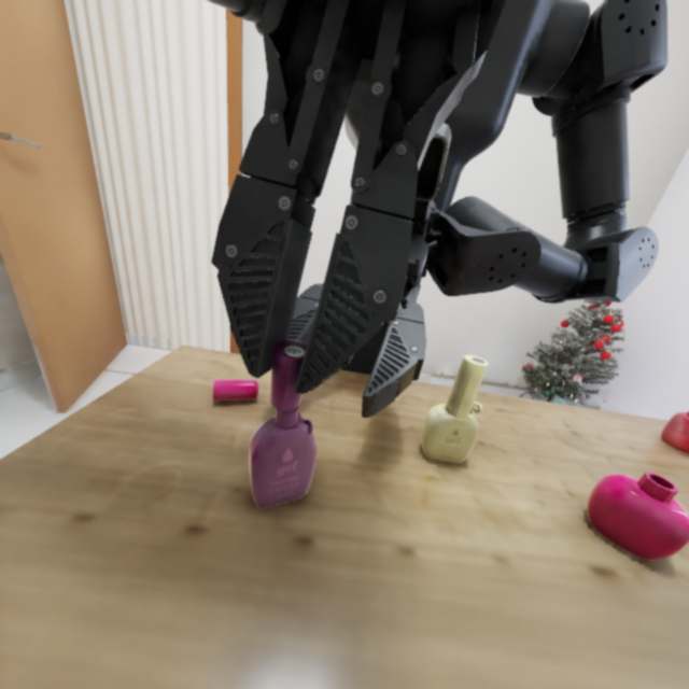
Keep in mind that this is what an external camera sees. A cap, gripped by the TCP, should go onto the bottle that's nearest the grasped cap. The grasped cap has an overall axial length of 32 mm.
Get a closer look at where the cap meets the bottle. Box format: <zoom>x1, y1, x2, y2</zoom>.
<zoom>230, 330, 350, 450</zoom>
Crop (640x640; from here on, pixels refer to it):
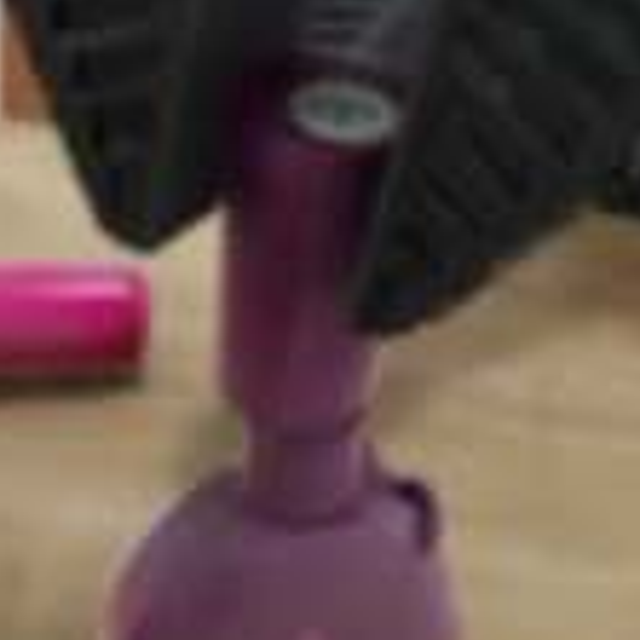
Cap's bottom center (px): (294, 375)
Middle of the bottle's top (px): (305, 410)
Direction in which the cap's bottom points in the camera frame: [-0.22, 0.84, 0.50]
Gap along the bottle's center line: 5.6 mm
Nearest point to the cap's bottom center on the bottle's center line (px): (309, 361)
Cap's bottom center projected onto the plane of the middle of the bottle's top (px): (290, 424)
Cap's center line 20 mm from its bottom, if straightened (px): (309, 187)

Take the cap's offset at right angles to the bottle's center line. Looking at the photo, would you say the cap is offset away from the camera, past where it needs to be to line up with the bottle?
No

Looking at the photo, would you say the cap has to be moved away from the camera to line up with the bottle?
Yes

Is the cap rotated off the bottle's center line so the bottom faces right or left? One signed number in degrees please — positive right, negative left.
-3

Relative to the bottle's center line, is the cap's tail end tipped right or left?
Right

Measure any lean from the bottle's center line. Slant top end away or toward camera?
away

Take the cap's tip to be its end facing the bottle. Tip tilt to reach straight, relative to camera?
8° toward the camera.
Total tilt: 9 degrees
